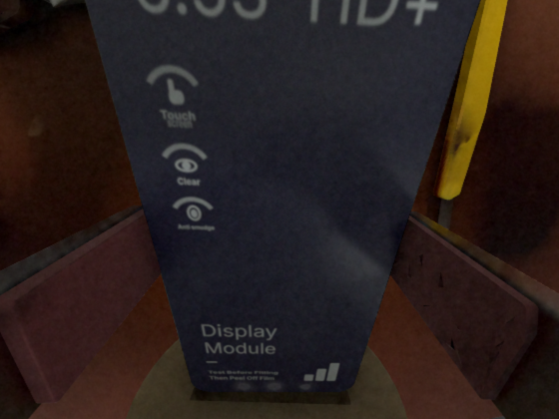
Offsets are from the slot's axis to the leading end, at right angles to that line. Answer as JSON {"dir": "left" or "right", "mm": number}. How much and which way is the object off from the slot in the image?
{"dir": "right", "mm": 1}

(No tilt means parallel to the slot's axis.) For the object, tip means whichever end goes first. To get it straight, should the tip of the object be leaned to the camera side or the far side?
Lean it 7° to the camera side.

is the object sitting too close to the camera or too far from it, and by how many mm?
too far from the camera, 2 mm

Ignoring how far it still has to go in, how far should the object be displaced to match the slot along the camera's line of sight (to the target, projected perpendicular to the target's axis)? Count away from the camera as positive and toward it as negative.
-2 mm
